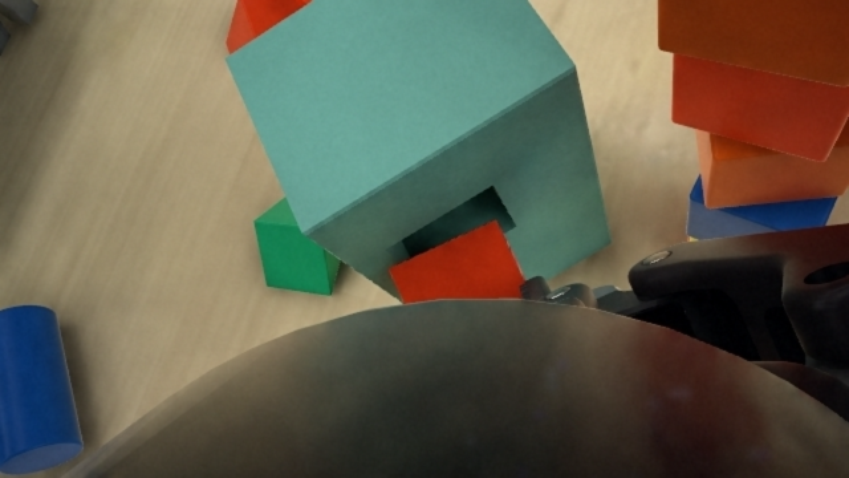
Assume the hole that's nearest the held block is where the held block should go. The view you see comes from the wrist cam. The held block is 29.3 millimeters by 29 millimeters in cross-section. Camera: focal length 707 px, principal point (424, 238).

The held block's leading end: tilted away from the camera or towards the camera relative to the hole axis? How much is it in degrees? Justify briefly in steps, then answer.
If it were straight, the held block would be seen about 68° from end-on
It's seen about 68° from end-on
Its tail end leans 68 - 68 = 0°
=> 0°
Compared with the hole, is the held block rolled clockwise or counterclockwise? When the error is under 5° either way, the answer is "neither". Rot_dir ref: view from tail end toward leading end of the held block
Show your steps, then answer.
Across its leading end, its midline runs from (405, 284) to (506, 238)
Matched to the hole, that would run from (405, 284) to (505, 238)
So it's rolled about 2° clockwise
=> neither
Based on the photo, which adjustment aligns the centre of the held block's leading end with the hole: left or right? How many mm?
3.0 mm right
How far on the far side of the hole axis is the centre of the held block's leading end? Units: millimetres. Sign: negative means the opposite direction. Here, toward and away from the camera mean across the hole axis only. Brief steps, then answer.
Leading end at (455, 261), hole at (454, 237)
Gap along the axis ≈ 4.2 mm
Pushed straight in, it lands at (448, 248)
Its miss has a component of 6.7 px away from the camera
Scale that way ≈ 1.51 px/mm
Offset = 6.7 / 1.51 = 4.4 mm
=> 4.4
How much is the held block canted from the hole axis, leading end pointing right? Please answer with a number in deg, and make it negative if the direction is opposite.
6
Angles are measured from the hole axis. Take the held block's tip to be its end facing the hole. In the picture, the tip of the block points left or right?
right
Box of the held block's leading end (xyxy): [387, 218, 515, 298]
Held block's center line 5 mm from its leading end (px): (461, 278)
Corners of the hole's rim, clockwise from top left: (384, 250), (493, 184), (516, 226), (422, 281)
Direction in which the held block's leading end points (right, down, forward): [-0.33, -0.85, 0.41]
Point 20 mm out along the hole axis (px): (490, 302)
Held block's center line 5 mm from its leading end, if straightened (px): (463, 277)
